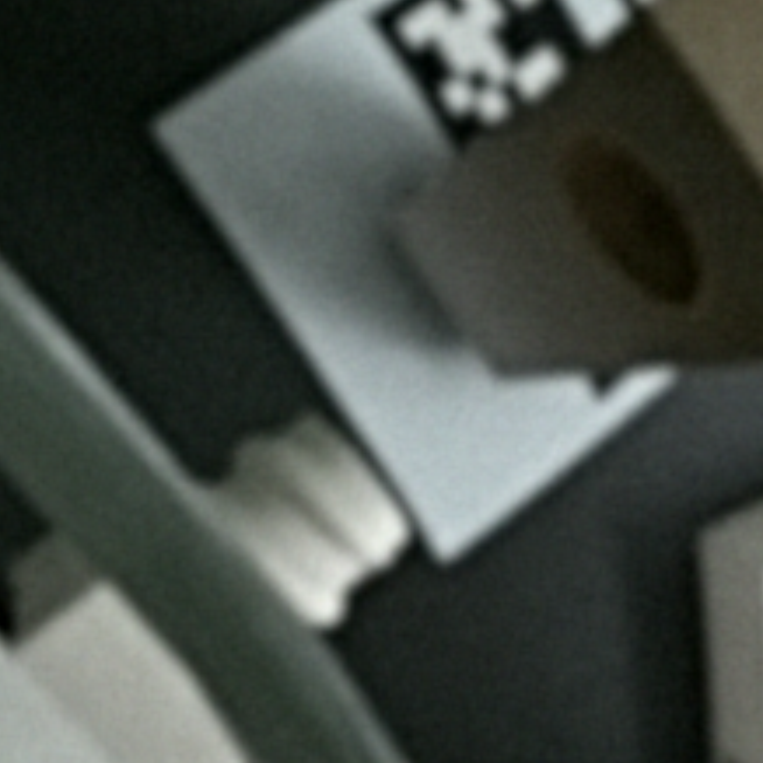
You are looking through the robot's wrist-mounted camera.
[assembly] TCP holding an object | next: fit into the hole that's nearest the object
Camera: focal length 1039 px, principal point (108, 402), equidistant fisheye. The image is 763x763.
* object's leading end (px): (358, 474)
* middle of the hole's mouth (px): (630, 222)
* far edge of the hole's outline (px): (598, 250)
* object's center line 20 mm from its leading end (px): (234, 574)
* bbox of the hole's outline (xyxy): [560, 133, 704, 308]
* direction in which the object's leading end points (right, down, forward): [0.78, -0.62, -0.01]
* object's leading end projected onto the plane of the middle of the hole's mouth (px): (631, 261)

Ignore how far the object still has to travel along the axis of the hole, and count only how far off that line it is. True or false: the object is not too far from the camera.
False

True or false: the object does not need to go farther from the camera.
True

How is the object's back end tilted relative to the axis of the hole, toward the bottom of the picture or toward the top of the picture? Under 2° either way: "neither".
down

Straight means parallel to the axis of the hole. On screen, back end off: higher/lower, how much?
Lower, 2.8°
